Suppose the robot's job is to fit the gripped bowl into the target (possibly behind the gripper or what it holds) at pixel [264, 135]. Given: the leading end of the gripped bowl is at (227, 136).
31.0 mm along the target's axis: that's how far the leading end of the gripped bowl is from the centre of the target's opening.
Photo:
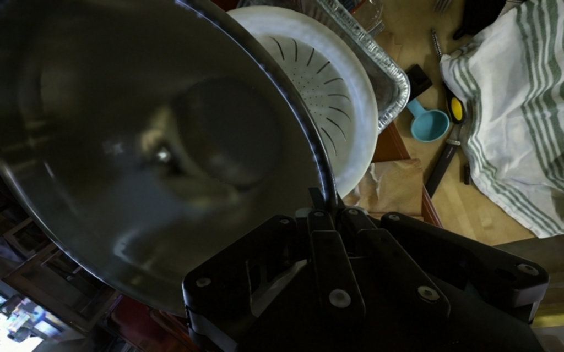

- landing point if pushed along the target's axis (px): (238, 126)
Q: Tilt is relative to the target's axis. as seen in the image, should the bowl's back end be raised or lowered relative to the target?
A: it should be lowered.
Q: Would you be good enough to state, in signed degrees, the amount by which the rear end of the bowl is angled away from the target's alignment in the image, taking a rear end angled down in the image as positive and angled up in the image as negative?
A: -4°
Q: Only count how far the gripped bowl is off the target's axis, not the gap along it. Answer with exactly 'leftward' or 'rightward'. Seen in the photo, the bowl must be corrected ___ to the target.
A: rightward
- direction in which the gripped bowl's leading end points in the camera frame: [0.23, -0.46, 0.85]
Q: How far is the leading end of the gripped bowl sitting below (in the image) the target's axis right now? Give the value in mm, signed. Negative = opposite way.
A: -8.8
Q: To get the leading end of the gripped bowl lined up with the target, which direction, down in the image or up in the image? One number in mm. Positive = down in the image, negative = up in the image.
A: 8.8
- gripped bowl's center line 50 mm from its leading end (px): (206, 152)
